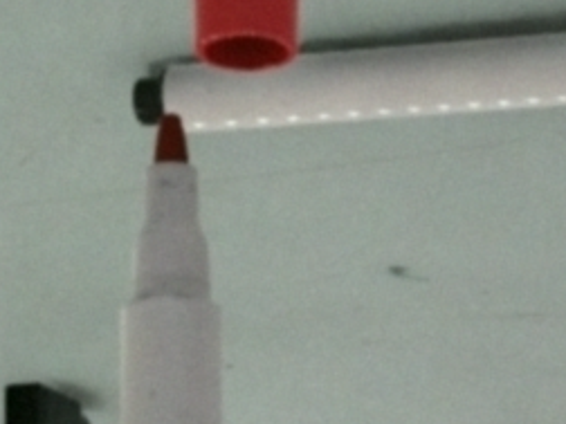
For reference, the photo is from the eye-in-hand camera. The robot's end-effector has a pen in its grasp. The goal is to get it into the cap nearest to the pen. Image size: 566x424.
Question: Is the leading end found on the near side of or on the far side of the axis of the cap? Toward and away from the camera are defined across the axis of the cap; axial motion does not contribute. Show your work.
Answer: Leading end at [171, 115], cap at [246, 52]
Gap along the axis ≈ 3.7 mm
Pushed straight in, it lands at [171, 75]
Its miss has a component of 24.5 px to the far side
Scale that way ≈ 4.28 px/mm
Offset = 24.5 / 4.28 = 5.7 mm
Answer: far side
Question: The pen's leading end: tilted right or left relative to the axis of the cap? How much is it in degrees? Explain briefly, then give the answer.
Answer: Leading end at [171, 115]
20 mm back along its center line: [172, 329]
If it were straight, that would be at [169, 330]
The difference has a component of 2.6 px right
At about 11.21 px/mm, that's 2.6 / 11.21 = 0.2 mm
Its back end leans asin(0.2 / 20) = 1° that way, so its leading end points left
Answer: 1° left
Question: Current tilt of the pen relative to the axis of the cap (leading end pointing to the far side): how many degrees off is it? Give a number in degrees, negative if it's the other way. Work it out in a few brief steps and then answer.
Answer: Leading end at [171, 115]
20 mm back along its center line: [172, 329]
If it were straight, that would be at [169, 330]
The difference has a component of 1.0 px to the near side
At about 2.6 px/mm, that's 1.0 / 2.6 = 0.4 mm
Its back end leans asin(0.4 / 20) = 1° that way, so its leading end points to the far side
Answer: +1
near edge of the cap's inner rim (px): [247, 35]
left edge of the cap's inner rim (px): [204, 51]
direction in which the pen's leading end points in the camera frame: [-0.01, -0.99, 0.14]
